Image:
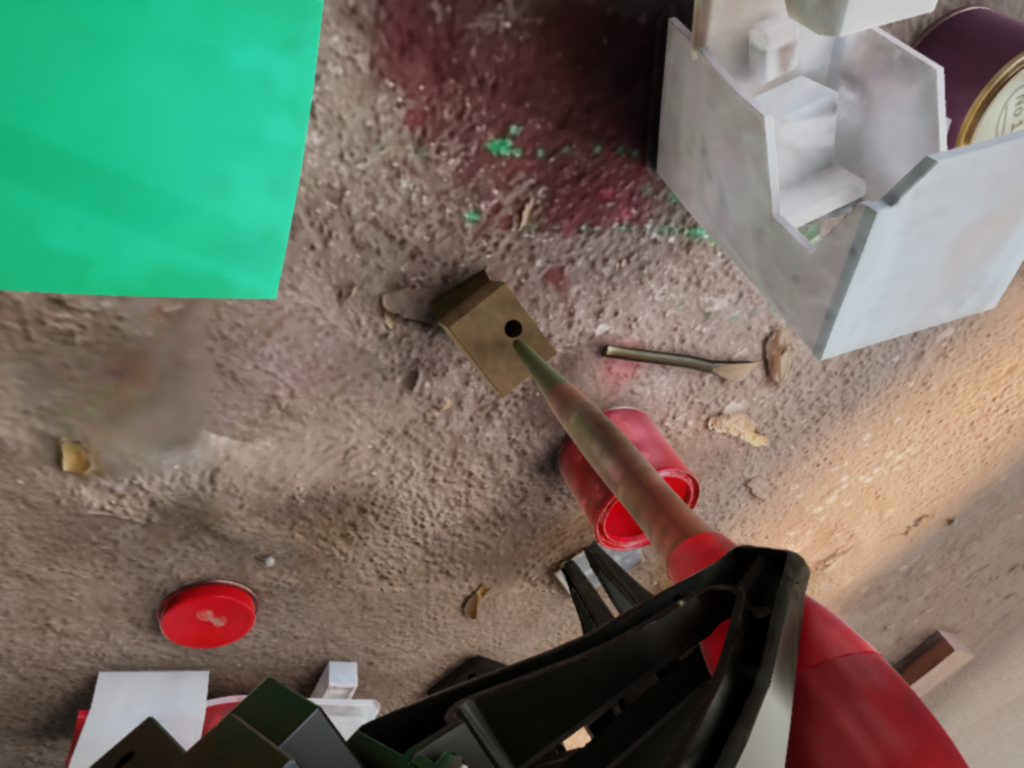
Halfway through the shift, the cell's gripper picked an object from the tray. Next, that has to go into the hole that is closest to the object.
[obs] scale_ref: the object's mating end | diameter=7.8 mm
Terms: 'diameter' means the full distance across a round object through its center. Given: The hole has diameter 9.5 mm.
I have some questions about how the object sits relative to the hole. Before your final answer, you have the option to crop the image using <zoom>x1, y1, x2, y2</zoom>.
<zoom>480, 280, 580, 380</zoom>
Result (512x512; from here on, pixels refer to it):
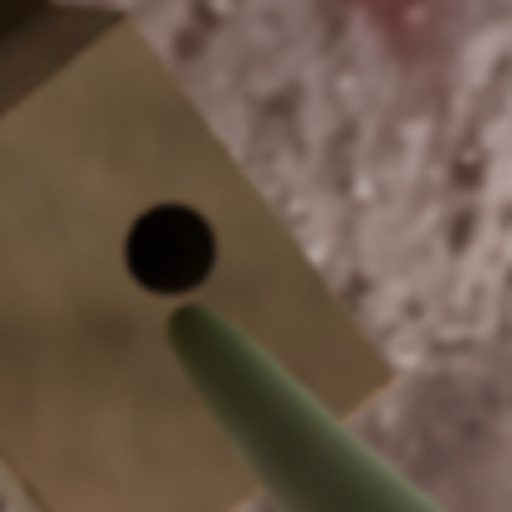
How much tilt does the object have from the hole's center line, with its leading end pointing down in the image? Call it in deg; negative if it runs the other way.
-5
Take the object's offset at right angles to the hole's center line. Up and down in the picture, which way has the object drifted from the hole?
Down
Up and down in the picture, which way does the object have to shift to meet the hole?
Up
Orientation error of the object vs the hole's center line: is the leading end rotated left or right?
Right
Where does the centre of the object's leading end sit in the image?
(184, 319)
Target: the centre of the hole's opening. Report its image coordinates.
(170, 249)
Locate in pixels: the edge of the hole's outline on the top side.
(170, 203)
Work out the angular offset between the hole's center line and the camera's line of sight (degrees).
14
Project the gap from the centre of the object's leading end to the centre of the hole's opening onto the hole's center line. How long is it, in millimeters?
Hard to tell when looking along the axis: probably 0 to 14 mm. A look from the side would help.
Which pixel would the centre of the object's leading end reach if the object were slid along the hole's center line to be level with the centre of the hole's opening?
(171, 313)
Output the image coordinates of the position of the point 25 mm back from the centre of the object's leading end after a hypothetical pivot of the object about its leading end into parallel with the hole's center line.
(245, 346)
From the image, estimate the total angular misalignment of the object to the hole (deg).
6
